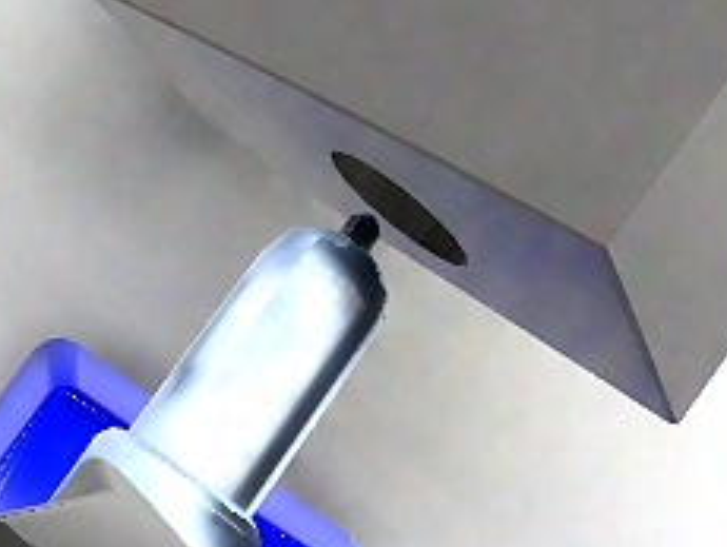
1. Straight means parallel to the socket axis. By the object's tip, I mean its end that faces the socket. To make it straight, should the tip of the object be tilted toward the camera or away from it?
The tip should be tilted 10° toward the camera.
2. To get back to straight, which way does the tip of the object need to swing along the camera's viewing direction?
Toward the camera
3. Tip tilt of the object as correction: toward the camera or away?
As correction, the tip should be tilted 10° toward the camera.
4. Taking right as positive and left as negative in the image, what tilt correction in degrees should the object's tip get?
4°
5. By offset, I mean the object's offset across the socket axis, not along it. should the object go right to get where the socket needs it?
yes
